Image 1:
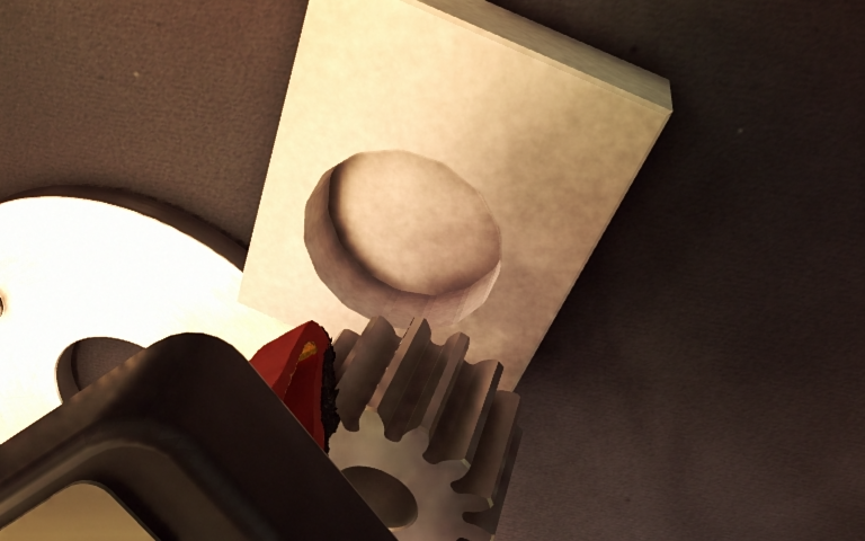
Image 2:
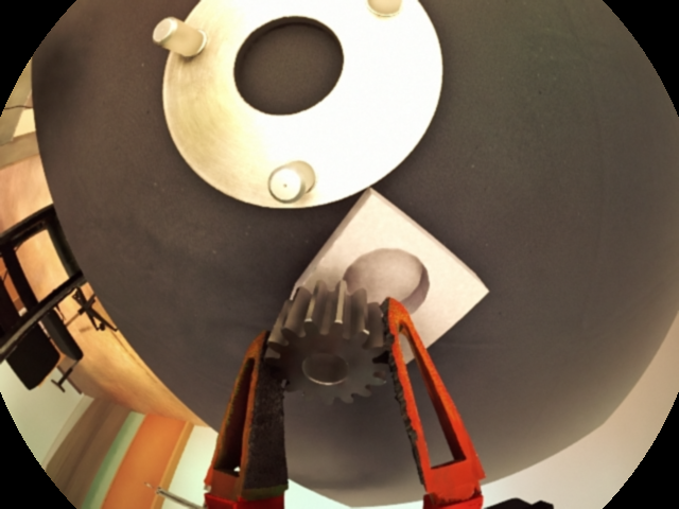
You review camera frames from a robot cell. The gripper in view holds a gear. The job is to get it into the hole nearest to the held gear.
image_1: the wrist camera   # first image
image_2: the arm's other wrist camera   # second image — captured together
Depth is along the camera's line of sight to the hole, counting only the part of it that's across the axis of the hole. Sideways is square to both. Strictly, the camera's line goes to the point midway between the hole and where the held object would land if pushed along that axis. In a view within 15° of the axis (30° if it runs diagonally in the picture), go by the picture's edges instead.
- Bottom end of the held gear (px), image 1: x=419, y=401
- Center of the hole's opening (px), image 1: x=399, y=245
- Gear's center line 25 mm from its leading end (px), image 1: x=375, y=497
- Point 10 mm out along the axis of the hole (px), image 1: x=386, y=269
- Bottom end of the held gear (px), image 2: x=332, y=324
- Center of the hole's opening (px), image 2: x=385, y=289
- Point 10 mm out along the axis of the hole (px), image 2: x=388, y=301
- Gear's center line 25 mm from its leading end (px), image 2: x=326, y=368
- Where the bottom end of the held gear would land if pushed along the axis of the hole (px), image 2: x=335, y=294
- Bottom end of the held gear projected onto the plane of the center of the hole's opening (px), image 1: x=443, y=337
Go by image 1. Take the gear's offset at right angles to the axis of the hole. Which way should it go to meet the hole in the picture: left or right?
Left
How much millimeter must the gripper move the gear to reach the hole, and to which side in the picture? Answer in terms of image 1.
17.0 mm to the left
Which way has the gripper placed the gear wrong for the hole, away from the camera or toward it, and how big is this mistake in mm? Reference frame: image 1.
Away from the camera, 17.2 mm.
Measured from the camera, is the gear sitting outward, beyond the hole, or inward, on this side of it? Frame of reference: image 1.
Outward
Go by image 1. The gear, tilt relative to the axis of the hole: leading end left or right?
Right
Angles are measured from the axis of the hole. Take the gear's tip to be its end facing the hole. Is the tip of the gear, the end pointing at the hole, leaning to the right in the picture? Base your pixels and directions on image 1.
Yes
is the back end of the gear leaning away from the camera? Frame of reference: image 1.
yes
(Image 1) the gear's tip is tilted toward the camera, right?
yes
